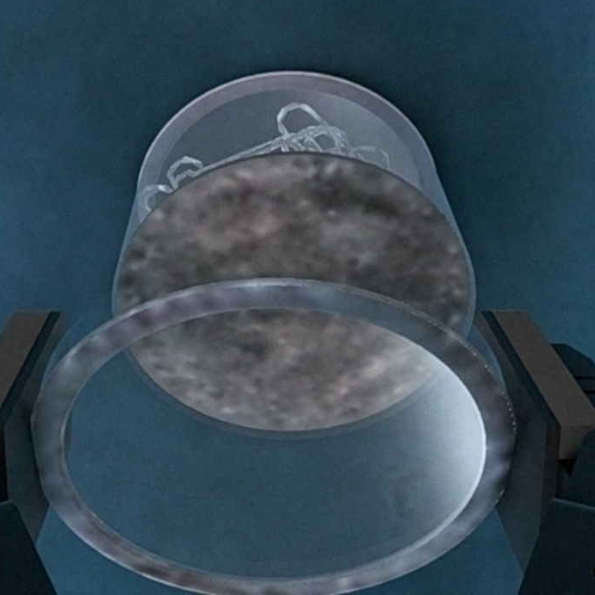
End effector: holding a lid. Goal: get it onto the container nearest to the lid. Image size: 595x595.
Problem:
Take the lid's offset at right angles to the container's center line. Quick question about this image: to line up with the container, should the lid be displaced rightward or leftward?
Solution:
It should be displaced rightward.

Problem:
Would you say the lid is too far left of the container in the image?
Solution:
Yes
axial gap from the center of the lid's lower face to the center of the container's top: 34 mm
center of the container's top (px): (293, 304)
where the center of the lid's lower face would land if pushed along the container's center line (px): (268, 264)
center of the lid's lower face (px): (272, 424)

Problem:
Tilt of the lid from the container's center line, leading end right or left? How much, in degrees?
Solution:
right, 1.2°

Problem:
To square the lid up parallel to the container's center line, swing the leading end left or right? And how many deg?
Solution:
left, 1.2°

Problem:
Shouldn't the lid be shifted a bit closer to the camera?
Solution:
No

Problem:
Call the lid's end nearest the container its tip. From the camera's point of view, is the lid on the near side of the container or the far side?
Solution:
The near side.

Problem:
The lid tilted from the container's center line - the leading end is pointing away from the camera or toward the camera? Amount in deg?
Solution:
toward, 4.0°

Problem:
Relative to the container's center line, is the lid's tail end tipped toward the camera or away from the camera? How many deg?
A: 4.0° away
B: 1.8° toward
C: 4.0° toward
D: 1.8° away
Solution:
A
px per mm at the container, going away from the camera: 4.8
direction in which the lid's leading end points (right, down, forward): [0.00, -0.58, 0.81]
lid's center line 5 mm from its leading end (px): (272, 456)
